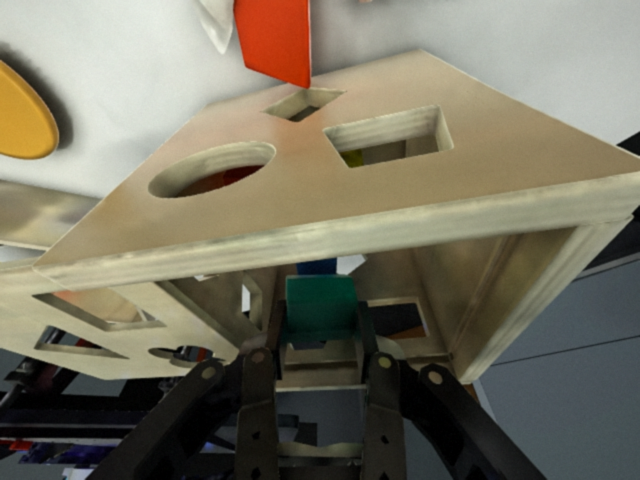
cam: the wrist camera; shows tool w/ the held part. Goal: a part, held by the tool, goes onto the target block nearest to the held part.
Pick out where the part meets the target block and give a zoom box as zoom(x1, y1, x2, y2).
zoom(260, 210, 400, 350)
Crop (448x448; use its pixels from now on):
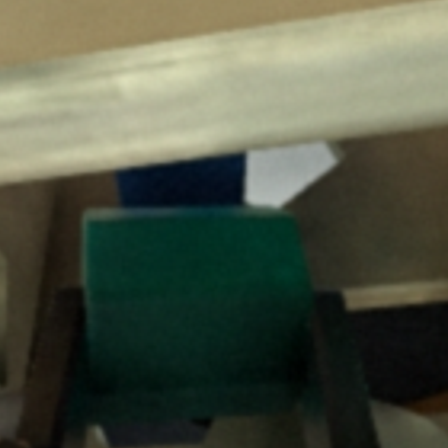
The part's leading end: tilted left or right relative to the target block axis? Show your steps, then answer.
Leading end at (176, 227)
30 mm back along its center line: (192, 363)
If it were straight, that would be at (173, 363)
The difference has a component of 18.9 px right
At about 5.35 px/mm, that's 18.9 / 5.35 = 3.5 mm
Its rear end leans asin(3.5 / 30) = 7° that way, so its leading end points left
=> Left
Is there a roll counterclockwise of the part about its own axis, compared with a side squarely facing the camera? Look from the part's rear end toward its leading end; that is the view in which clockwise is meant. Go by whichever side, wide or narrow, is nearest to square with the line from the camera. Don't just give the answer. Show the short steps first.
Across its leading end, its midline runs from (82, 230) to (267, 225)
Square to the camera, that would run from (83, 239) to (269, 216)
So it's rolled about 10° clockwise
=> No
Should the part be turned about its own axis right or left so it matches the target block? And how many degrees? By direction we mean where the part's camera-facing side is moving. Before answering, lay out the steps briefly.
Across its leading end, its midline runs from (82, 230) to (267, 225)
Matched to the target block, that would run from (83, 238) to (269, 217)
So it's rolled about 8° right
=> 8° left
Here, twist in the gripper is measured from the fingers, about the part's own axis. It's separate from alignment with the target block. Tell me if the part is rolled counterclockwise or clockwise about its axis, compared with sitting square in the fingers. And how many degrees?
7° clockwise
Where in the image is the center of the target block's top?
(180, 185)
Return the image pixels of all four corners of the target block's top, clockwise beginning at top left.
(108, 143), (248, 141), (245, 222), (121, 223)
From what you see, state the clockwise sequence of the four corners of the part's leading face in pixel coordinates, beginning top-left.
(82, 204), (276, 200), (259, 248), (81, 254)
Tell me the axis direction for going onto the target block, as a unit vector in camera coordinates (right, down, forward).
[0.01, -0.72, 0.70]
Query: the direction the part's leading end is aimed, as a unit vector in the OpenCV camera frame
[-0.11, -0.73, 0.68]
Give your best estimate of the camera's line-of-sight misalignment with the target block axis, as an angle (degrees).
53
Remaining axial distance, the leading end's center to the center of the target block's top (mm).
11.2 mm
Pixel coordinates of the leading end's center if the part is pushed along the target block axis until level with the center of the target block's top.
(178, 185)
